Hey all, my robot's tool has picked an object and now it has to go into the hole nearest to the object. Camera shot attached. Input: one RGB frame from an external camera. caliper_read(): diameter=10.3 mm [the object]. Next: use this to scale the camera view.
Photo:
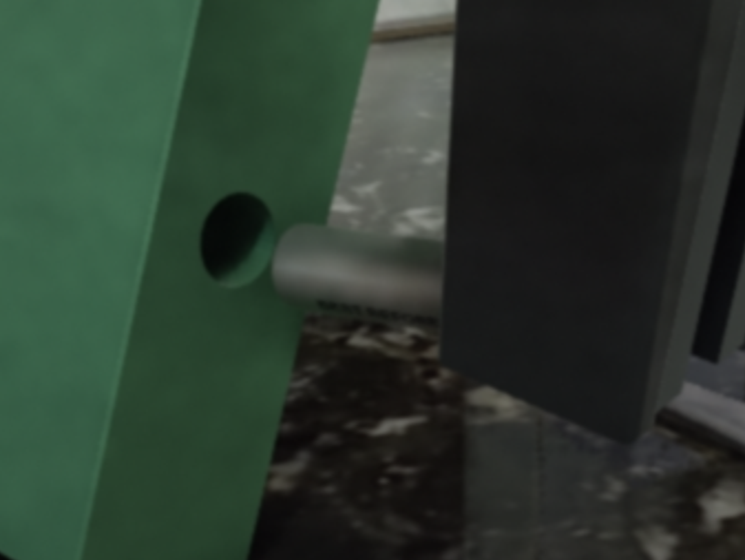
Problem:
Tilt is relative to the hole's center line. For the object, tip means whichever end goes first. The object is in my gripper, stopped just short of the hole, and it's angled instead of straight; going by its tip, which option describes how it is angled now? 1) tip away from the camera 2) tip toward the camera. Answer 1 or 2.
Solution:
2
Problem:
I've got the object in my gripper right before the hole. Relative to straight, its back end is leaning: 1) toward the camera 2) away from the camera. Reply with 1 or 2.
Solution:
2
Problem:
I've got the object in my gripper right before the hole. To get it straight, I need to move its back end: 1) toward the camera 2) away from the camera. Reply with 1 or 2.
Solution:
1
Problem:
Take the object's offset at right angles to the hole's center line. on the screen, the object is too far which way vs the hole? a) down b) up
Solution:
a
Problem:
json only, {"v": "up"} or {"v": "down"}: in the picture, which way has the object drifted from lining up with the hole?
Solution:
{"v": "down"}
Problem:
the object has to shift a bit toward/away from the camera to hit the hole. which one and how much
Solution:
toward, 5 mm
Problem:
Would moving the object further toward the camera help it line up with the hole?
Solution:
Yes
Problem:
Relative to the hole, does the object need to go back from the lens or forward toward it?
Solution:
Forward toward the lens, 5 mm.
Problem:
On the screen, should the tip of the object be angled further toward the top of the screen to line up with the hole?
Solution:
Yes
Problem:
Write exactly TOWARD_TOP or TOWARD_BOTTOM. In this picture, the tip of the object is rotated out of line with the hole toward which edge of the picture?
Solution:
TOWARD_BOTTOM
